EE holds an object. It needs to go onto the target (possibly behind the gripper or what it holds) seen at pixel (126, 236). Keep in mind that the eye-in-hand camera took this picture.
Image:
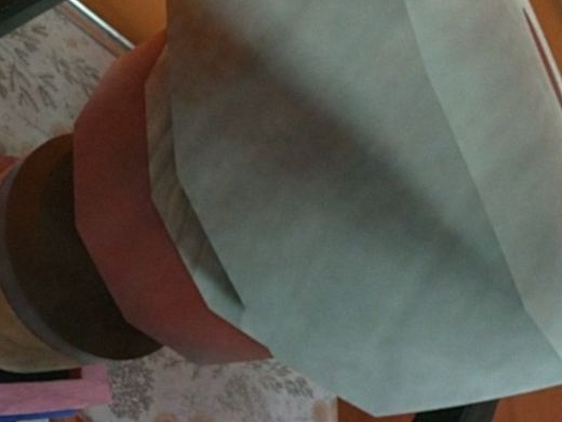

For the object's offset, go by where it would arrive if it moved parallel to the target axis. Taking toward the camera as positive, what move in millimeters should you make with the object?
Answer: 4.9 mm
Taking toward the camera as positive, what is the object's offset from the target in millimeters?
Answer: -4.9 mm
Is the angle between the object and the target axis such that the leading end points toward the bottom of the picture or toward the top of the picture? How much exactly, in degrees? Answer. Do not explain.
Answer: 3° up
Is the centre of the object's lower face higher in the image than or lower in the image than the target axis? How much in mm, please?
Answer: 0.1 mm higher
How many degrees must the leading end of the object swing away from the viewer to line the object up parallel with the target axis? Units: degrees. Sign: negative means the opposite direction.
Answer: -1
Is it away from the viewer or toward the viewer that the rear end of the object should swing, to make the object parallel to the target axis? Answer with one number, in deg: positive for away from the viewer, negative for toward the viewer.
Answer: +1
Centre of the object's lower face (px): (207, 201)
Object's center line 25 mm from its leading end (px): (327, 158)
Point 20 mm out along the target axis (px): (199, 205)
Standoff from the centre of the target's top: 18.0 mm
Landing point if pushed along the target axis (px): (143, 228)
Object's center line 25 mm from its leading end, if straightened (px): (324, 148)
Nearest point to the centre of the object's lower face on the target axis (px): (190, 209)
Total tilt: 3°
